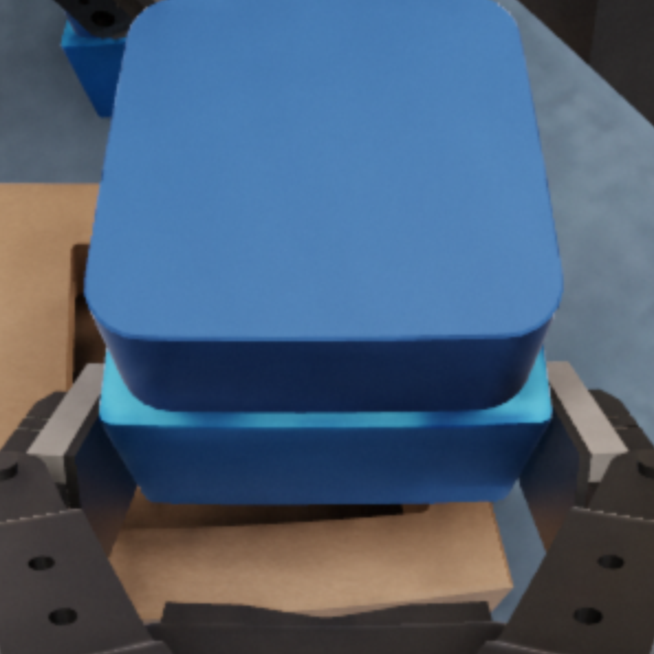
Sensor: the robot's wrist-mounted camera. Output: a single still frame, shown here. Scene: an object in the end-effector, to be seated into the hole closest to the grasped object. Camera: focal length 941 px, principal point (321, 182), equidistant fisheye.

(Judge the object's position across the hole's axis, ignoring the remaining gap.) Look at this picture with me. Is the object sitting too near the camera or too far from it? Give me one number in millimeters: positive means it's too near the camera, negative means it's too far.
-2.3 mm
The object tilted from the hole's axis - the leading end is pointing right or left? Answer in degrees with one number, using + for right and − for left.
8
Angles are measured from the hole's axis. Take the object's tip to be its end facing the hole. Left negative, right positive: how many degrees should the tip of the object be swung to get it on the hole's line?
-8°
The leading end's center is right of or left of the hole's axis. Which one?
Right
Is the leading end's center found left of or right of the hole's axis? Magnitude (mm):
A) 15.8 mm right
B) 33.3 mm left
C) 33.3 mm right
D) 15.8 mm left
A
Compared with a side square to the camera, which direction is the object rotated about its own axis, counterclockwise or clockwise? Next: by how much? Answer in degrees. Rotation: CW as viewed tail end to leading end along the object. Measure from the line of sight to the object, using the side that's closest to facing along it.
Clockwise, 1 deg
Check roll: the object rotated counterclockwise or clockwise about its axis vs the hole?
Clockwise
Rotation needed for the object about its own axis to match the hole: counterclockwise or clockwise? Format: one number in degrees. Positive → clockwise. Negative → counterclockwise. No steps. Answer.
-8
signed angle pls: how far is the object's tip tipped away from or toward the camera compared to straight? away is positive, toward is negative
+10°
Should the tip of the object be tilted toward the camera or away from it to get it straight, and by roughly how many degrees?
Toward the camera, 10°
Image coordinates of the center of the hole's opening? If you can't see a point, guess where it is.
(235, 370)
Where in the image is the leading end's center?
(326, 341)
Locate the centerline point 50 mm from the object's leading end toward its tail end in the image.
(323, 182)
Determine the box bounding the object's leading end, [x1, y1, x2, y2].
[143, 200, 509, 502]
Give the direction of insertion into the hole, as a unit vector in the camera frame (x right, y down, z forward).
[-0.15, 0.71, 0.69]
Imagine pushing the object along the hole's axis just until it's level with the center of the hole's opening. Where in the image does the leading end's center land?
(317, 377)
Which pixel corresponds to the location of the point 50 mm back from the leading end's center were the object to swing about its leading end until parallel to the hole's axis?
(377, 143)
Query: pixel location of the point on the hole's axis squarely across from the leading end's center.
(240, 334)
